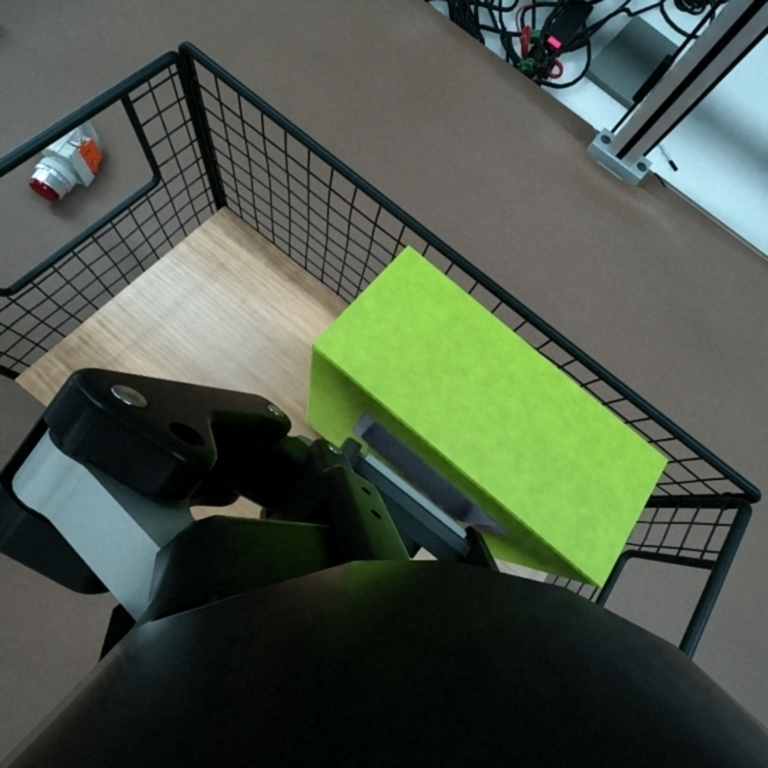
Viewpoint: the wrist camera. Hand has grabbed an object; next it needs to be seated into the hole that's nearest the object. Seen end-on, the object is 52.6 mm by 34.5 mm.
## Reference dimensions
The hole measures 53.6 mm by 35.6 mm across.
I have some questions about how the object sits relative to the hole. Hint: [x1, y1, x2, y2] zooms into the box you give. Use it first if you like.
[310, 360, 560, 610]
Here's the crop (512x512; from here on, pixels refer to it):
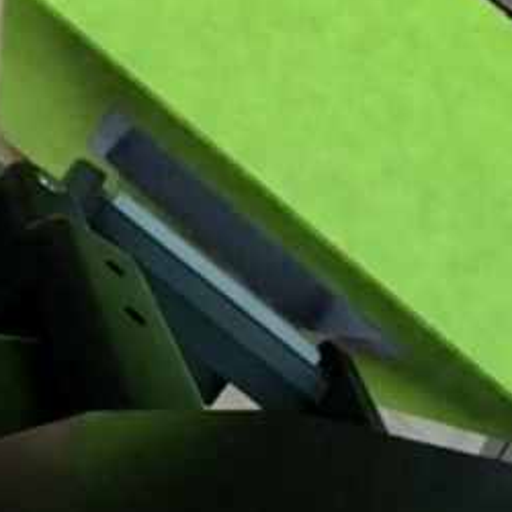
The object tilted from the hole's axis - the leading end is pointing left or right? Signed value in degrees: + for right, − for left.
1
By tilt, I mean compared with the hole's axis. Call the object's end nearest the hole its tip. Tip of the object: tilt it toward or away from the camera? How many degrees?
Away, 12°
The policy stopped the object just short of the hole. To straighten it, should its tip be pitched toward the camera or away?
Its tip should be pitched away from the camera.
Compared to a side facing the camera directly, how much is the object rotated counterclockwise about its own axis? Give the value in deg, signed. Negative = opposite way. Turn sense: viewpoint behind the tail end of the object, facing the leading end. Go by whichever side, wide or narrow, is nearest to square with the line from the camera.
-12
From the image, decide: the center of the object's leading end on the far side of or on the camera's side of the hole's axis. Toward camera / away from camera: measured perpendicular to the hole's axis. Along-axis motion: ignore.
far side
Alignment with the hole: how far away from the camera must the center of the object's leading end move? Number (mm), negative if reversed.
-4
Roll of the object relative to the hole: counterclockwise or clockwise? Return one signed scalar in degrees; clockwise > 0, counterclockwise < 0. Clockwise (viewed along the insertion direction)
1
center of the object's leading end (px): (212, 261)
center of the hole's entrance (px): (229, 239)
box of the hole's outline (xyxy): [102, 125, 387, 341]
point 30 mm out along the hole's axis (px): (125, 378)
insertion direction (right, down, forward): [0.62, -0.72, 0.32]
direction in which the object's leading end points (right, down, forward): [0.62, -0.77, 0.12]
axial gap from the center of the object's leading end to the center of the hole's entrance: 4 mm
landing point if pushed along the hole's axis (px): (226, 243)
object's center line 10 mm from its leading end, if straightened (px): (179, 305)
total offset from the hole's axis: 4 mm
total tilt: 12 degrees
